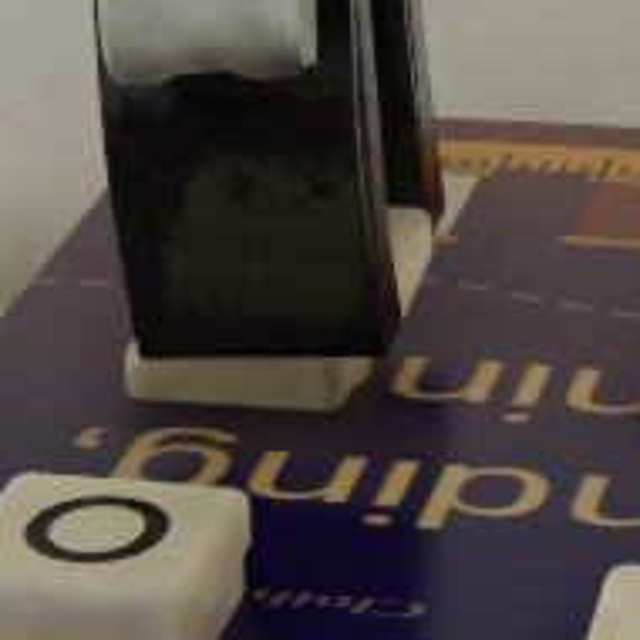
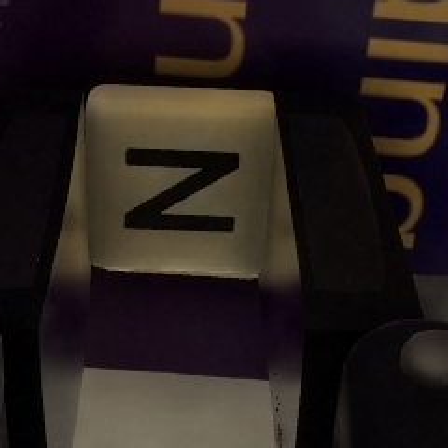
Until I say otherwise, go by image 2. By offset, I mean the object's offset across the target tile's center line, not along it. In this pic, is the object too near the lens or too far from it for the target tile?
Too near
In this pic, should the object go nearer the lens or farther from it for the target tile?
Farther
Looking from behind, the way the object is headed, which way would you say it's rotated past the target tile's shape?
Counterclockwise.
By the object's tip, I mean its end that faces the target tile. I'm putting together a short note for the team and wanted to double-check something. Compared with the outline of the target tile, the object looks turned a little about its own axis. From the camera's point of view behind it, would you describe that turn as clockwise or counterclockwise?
Counterclockwise
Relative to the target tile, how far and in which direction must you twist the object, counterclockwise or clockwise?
Twist it 2° clockwise.
